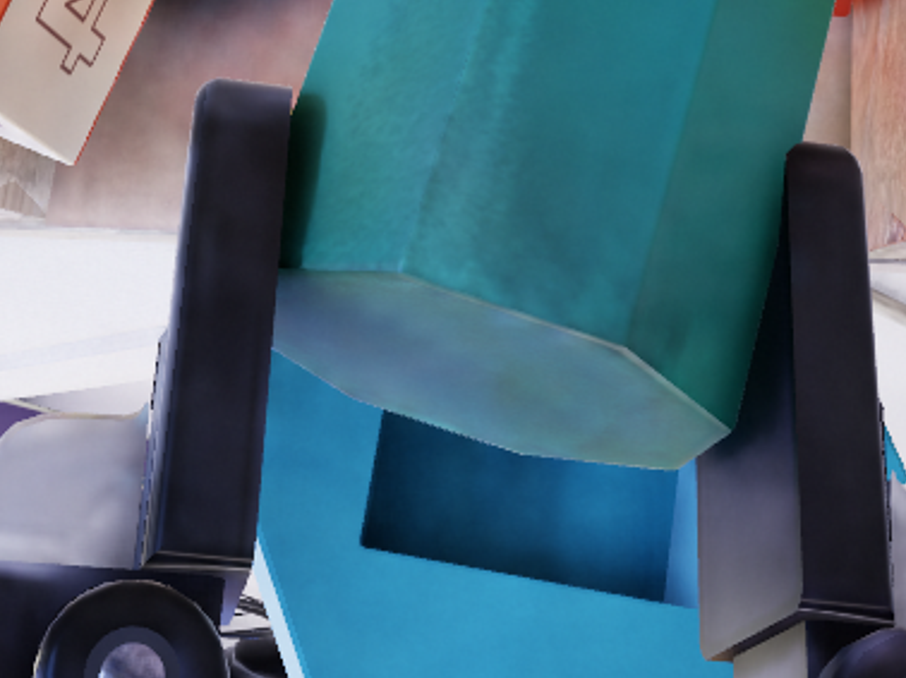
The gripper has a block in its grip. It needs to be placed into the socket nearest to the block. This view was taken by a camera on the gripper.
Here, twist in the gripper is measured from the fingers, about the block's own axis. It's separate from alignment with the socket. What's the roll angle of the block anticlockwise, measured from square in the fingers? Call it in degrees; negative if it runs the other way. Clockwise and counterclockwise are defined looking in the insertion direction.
-13.8
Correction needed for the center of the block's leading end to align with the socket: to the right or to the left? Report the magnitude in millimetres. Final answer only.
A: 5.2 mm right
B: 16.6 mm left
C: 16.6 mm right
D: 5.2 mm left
C
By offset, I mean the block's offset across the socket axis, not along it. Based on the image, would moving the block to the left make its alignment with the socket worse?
Yes
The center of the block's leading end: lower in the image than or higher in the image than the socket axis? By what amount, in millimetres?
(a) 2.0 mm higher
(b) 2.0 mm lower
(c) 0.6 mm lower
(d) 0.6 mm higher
a
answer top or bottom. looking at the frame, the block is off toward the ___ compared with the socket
top
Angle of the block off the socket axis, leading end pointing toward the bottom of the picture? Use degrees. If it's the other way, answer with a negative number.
0.4
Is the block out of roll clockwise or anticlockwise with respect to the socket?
clockwise
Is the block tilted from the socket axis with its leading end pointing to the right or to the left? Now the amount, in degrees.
2.1° left
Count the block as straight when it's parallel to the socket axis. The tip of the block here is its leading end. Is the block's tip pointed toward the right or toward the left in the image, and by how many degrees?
Toward the left, 2.1°
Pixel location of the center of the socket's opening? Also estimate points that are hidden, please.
[553, 410]
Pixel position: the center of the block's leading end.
[495, 230]
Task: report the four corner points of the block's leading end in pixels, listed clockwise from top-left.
[456, 18], [643, 81], [537, 461], [332, 393]
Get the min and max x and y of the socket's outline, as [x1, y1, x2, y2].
[358, 222, 733, 610]
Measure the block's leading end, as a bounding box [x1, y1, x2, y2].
[332, 18, 643, 461]
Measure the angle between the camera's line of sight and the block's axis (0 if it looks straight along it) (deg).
20.5
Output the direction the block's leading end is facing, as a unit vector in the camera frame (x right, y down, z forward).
[-0.12, 0.35, 0.93]
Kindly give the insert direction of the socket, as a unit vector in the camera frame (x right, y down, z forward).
[-0.08, 0.35, 0.93]
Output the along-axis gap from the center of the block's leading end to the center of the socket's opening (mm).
69.4
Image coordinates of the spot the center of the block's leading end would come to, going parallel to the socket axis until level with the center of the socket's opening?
[425, 393]
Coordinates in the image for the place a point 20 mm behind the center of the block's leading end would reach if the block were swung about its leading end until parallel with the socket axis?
[526, 156]
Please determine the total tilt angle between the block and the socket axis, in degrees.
2.1
